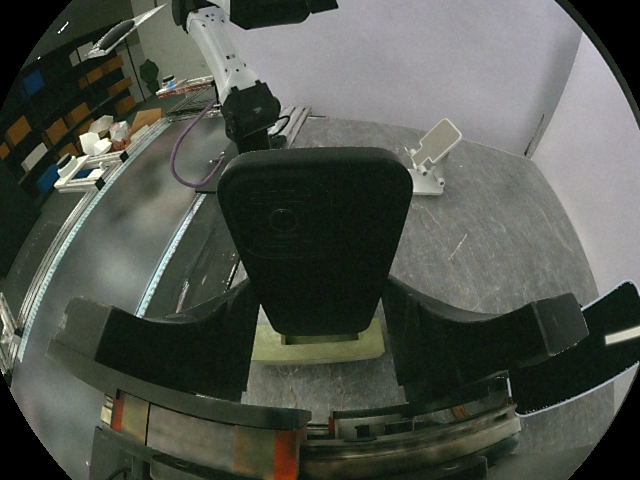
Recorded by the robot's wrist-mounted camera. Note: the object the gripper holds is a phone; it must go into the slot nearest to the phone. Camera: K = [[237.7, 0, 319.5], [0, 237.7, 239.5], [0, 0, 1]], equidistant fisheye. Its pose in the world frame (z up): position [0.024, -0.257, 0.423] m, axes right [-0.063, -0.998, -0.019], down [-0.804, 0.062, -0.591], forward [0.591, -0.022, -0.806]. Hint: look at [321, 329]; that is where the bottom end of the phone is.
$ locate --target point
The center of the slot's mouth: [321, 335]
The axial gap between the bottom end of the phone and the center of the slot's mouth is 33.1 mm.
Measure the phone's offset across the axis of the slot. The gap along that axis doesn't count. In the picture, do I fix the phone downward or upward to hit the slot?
Fix it upward in the picture.
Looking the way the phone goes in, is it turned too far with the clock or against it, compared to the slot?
With it
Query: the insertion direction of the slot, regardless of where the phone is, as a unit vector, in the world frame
[0.00, 0.00, -1.00]
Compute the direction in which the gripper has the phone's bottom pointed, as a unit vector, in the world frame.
[-0.13, 0.00, -0.99]
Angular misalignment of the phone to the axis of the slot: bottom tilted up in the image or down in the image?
Down
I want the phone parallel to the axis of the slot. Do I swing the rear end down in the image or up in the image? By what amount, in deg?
7.5 degrees down
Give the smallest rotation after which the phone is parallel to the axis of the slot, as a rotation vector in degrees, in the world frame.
[0, -7, 0]
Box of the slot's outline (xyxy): [280, 324, 363, 345]
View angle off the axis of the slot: 13.2 degrees
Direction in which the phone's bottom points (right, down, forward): [0.03, 0.69, 0.72]
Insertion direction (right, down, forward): [0.02, 0.59, 0.81]
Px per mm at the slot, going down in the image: 1.0
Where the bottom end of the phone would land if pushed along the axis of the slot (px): [321, 338]
